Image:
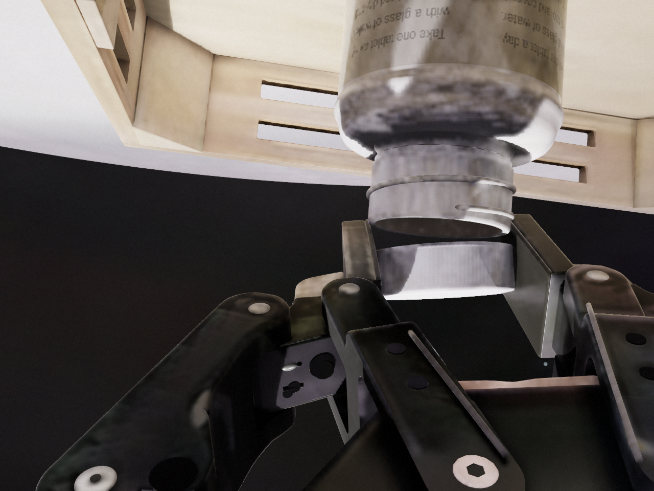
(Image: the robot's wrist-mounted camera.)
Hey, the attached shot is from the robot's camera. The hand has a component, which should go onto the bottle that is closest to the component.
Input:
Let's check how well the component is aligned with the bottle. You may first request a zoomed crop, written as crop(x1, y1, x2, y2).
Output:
crop(340, 130, 620, 410)
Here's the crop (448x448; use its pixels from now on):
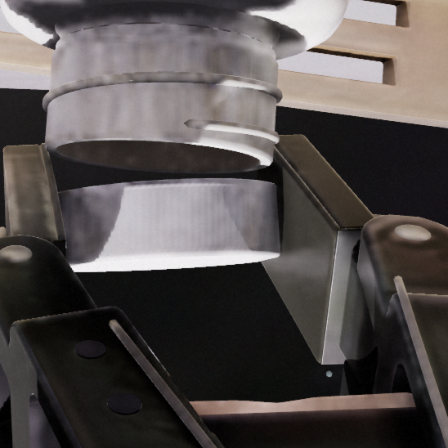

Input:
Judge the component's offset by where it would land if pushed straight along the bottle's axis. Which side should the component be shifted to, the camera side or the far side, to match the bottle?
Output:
The camera side, 12.9 mm.

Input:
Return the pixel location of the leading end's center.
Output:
(154, 195)

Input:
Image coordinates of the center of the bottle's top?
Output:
(156, 157)

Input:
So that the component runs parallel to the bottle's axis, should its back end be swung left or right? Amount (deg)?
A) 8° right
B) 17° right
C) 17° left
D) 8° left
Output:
D

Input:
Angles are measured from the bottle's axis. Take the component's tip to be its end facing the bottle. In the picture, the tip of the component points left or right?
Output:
left

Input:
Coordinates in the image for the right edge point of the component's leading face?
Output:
(277, 188)

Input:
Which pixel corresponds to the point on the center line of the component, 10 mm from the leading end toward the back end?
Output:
(158, 255)

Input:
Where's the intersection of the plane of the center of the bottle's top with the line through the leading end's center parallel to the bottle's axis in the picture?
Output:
(156, 168)

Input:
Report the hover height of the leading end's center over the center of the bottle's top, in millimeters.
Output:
4.6 mm

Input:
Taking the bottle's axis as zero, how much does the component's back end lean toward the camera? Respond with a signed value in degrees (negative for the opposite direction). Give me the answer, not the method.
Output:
1

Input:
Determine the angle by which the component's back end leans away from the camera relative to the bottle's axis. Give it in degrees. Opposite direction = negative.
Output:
-1

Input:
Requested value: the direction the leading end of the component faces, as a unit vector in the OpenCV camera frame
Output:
[-0.04, -0.99, 0.14]

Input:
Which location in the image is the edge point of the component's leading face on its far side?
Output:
(153, 208)

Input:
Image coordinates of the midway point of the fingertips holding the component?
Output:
(149, 192)

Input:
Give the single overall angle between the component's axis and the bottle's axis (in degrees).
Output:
8°
